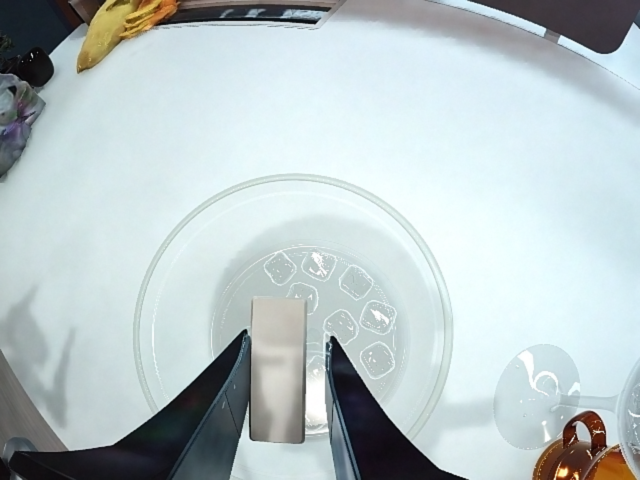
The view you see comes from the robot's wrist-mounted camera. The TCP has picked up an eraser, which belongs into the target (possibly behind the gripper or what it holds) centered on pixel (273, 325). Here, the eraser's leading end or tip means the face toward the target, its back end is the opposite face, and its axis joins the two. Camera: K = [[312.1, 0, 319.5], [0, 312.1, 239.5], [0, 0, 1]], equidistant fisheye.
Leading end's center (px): [279, 368]
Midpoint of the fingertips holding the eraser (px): [279, 345]
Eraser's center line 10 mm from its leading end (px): [276, 372]
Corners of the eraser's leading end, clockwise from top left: [256, 297], [307, 299], [305, 435], [253, 432]
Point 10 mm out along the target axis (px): [266, 322]
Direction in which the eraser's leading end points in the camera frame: [-0.02, 0.27, 0.96]
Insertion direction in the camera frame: [0.12, 0.38, 0.92]
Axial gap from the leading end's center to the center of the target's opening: 16.6 mm
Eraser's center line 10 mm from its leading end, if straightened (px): [272, 369]
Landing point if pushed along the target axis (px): [289, 368]

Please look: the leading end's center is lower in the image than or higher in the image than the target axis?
Lower

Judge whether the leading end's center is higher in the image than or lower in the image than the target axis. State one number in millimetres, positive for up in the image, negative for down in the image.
-18.1

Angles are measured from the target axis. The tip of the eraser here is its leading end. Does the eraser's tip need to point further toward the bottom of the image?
Yes

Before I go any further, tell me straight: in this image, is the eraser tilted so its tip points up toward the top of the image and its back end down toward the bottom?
Yes

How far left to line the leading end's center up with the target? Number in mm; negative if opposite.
7.6

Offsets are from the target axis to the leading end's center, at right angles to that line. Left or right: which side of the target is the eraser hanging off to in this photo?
right

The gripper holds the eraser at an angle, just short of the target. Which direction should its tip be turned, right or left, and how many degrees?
Right, 8 degrees

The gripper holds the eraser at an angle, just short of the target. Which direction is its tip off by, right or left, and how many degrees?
Left, 8 degrees
